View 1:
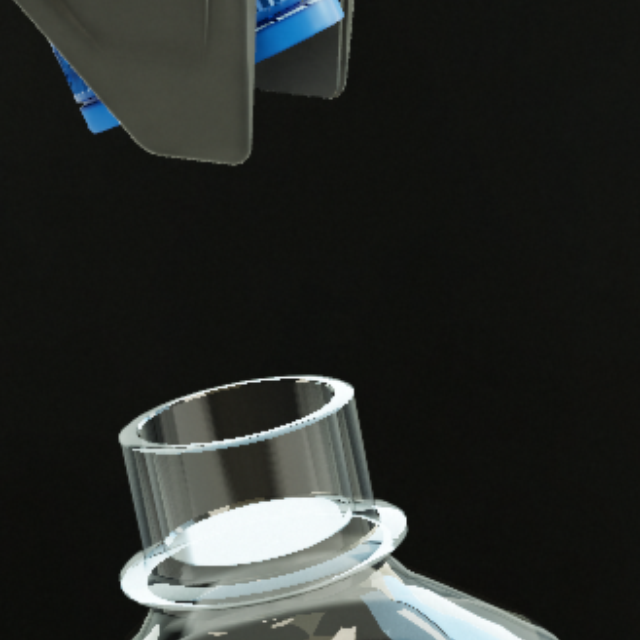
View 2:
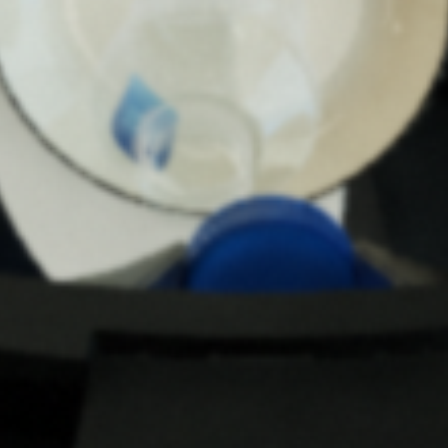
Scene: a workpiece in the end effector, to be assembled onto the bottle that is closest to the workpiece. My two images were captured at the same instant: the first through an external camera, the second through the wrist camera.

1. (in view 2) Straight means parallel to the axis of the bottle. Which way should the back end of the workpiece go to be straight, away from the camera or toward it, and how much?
Away from the camera, 15 degrees.
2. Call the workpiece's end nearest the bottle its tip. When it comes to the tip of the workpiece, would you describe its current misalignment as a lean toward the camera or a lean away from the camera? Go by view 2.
Away
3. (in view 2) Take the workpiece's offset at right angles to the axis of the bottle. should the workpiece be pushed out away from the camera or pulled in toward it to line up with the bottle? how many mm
pushed out away from the camera, 2.3 mm
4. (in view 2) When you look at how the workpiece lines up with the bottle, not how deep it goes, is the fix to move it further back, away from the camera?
Yes
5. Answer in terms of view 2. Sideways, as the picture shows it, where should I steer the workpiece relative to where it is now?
Further left
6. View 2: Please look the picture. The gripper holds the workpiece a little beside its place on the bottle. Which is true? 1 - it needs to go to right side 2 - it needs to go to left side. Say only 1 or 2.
2
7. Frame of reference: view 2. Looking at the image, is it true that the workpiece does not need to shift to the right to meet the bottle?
Yes
